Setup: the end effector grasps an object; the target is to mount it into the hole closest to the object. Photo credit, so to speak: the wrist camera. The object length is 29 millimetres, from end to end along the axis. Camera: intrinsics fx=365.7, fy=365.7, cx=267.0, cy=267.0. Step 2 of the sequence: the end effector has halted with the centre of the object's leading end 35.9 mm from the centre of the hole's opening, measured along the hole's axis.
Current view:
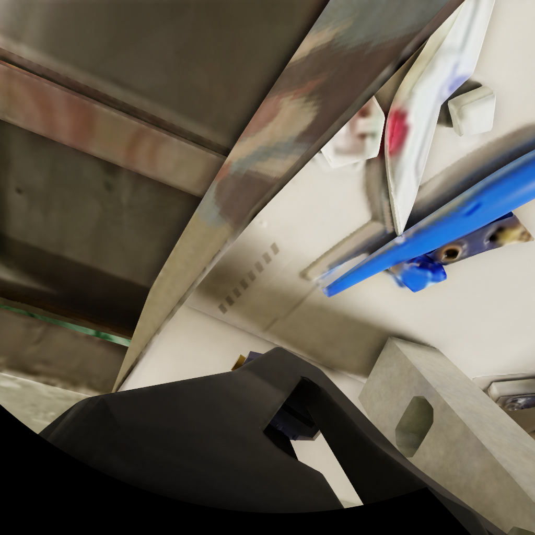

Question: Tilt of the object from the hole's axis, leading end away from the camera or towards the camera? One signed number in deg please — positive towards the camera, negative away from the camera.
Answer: +7

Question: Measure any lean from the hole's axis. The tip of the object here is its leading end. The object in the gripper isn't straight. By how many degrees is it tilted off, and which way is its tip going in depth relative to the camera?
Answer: 7°, tip toward the camera

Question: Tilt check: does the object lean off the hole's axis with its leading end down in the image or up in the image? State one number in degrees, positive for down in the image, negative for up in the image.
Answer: +21

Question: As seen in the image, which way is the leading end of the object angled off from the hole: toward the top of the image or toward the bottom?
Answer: bottom

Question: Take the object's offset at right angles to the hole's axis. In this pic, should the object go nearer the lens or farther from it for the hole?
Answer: Farther

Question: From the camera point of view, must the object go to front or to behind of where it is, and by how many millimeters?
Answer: To behind, 10.4 mm

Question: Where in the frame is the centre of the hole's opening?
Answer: (413, 425)

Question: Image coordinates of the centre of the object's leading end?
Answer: (325, 422)

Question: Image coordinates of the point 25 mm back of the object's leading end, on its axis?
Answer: (247, 369)

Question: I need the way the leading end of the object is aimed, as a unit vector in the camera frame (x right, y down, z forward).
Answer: [0.83, 0.56, -0.01]

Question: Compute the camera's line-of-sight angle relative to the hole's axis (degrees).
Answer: 51 degrees

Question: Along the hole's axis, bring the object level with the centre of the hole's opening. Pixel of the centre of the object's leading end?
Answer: (436, 446)

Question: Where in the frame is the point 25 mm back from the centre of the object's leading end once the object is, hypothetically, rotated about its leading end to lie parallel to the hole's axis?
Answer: (235, 404)

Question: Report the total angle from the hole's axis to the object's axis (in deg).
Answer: 22 degrees
